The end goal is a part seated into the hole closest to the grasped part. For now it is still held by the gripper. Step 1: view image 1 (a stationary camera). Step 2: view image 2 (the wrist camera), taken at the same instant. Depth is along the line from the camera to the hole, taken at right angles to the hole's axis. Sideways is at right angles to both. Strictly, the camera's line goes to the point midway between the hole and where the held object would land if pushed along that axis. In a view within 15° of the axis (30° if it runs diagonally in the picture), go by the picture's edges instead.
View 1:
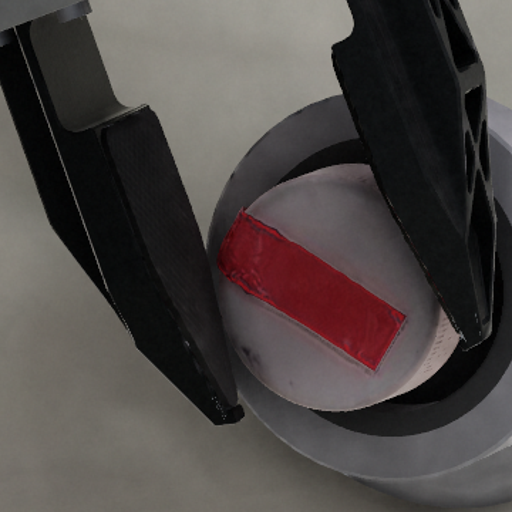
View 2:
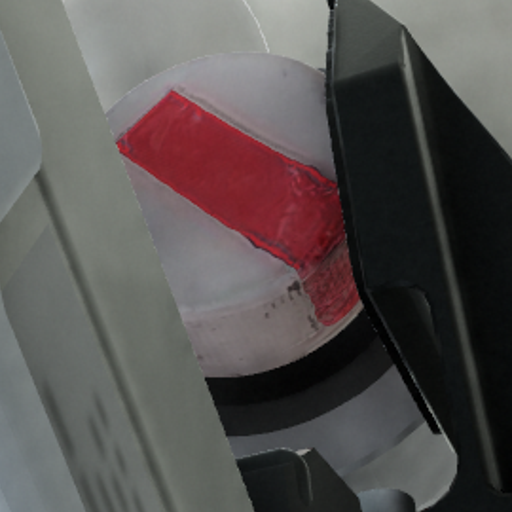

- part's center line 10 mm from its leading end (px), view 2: (219, 191)

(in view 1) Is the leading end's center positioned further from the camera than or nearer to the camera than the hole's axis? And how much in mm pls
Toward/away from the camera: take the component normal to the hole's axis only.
1 mm further
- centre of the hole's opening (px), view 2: (251, 257)
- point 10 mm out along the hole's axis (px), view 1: (360, 293)
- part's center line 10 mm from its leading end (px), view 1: (336, 290)
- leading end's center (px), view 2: (242, 236)
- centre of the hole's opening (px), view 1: (382, 286)
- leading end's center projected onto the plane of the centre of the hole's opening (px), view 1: (375, 276)
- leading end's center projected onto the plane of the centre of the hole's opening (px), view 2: (258, 268)
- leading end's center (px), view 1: (358, 282)
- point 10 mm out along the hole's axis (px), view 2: (230, 216)

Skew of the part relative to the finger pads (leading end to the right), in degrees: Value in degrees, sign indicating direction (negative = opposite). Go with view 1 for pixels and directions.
3

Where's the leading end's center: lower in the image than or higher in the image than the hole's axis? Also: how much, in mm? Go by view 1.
2 mm higher

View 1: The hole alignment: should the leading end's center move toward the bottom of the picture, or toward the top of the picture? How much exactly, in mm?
2 mm down

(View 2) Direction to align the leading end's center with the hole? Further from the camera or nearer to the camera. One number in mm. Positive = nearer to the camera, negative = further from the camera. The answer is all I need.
-2

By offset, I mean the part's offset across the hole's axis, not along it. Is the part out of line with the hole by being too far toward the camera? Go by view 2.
Yes
